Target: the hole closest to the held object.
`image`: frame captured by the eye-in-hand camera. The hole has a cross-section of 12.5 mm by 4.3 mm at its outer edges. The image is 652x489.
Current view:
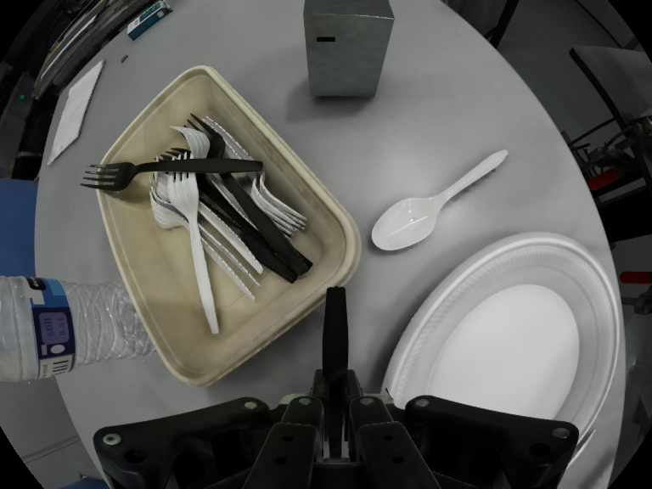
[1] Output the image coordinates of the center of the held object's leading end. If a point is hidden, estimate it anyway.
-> (336, 285)
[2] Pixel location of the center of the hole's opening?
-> (325, 39)
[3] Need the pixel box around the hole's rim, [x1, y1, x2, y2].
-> [316, 36, 335, 41]
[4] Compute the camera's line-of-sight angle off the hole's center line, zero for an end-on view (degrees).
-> 36.8 deg
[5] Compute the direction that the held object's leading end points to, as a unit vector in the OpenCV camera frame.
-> [-0.02, -1.00, -0.08]
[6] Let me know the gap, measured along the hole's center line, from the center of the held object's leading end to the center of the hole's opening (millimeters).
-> 150.8 mm
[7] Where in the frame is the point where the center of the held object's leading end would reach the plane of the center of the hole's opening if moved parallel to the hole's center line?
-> (332, 36)
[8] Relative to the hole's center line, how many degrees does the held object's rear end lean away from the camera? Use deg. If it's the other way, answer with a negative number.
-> 12.3
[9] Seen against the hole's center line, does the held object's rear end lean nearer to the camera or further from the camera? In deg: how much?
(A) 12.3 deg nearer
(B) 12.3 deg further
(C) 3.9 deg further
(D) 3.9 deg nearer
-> B
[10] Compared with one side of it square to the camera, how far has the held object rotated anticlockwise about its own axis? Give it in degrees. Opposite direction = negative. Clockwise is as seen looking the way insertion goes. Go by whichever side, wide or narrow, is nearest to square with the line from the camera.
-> -4.2
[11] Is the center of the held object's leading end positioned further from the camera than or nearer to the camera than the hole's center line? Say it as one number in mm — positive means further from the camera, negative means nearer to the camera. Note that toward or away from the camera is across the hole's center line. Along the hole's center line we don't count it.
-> -2.8
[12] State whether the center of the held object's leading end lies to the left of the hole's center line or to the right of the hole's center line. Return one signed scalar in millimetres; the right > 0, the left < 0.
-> 4.2
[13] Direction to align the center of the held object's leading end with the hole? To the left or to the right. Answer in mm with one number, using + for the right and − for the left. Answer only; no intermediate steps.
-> -4.2
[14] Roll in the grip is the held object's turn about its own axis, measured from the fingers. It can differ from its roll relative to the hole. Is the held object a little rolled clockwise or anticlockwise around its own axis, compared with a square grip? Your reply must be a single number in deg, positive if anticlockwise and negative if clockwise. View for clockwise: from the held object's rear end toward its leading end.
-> -3.2
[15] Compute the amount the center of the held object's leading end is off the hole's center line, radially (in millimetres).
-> 5.1 mm
